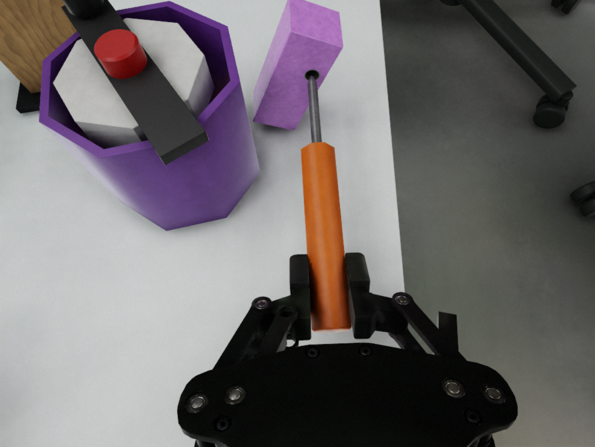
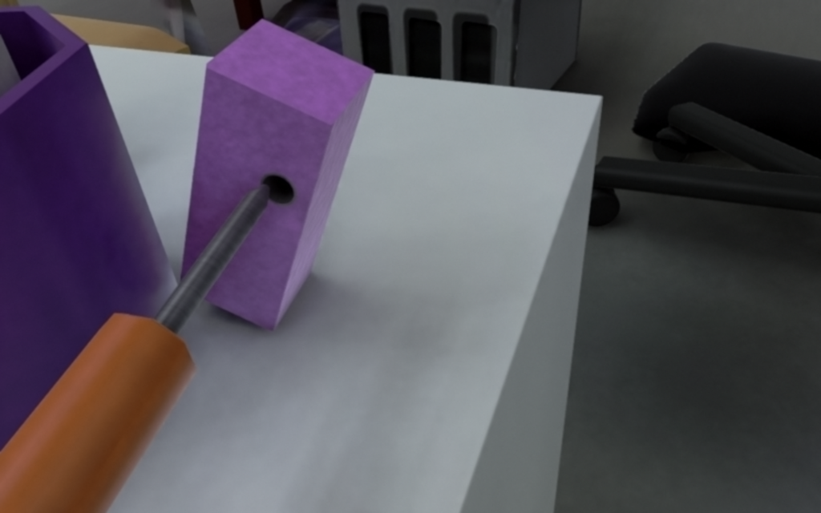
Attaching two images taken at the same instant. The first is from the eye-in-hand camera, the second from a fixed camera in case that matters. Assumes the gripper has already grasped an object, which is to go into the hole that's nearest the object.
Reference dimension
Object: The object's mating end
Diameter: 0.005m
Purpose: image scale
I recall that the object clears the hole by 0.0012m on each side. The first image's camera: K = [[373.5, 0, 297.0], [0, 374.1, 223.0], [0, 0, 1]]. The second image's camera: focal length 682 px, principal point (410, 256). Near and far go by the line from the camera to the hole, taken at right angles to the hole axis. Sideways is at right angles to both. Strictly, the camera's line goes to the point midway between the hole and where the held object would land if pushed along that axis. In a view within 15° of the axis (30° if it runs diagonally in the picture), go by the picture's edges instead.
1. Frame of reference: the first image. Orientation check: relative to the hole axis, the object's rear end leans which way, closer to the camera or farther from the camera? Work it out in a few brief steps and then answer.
If it were straight, the object would be seen about 45° from end-on
It's seen about 48° from end-on
Its rear end leans 48 - 45 = 3° farther from the camera, so its leading end points closer to the camera
Answer: farther
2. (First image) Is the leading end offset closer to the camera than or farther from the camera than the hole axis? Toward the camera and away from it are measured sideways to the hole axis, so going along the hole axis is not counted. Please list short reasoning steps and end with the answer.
The first image: leading end at (311, 76), hole at (312, 75)
The second image: leading end at (266, 186), hole at (278, 189)
Let g be the gap along the axis, d the offset away from the first image's camera, and s the offset to the right in the first image
s ≈ -0.2 mm
In the first image it looks 0.4 mm out along the axis: 0.71 g + 0.71 d = 0.4
In the second image it looks -2.3 mm across the axis (right is positive): 0.7 d + 0.72 s = -2.3
Solving: g = 3.6 mm, d = -3.1 mm
Answer: closer
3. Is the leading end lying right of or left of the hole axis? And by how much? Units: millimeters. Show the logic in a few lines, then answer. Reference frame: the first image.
Leading end at (311, 76), hole at (312, 75)
Gap along the axis ≈ 3.7 mm
Pushed straight in, it lands at (311, 71)
Its miss has a component of 0.4 px left
Scale that way ≈ 1.87 px/mm
Offset = 0.4 / 1.87 = 0.2 mm
Answer: 0.2 mm left
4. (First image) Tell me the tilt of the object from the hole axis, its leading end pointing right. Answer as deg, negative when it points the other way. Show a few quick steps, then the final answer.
Leading end at (311, 76)
50 mm back along its center line: (318, 159)
If it were straight, that would be at (317, 156)
The difference has a component of 0.7 px right
At about 2.09 px/mm, that's 0.7 / 2.09 = 0.3 mm
Its rear end leans asin(0.3 / 50) = 0° that way
Answer: 0
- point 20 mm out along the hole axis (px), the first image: (314, 104)
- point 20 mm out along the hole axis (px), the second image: (234, 244)
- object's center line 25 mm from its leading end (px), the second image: (210, 265)
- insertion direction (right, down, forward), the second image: [0.29, -0.61, 0.74]
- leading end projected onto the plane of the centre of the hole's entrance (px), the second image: (273, 177)
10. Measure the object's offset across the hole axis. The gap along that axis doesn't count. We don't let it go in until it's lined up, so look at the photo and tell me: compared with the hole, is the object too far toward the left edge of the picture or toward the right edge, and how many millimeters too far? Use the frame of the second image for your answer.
Toward the left edge, 2.3 mm
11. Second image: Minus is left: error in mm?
-2.3 mm
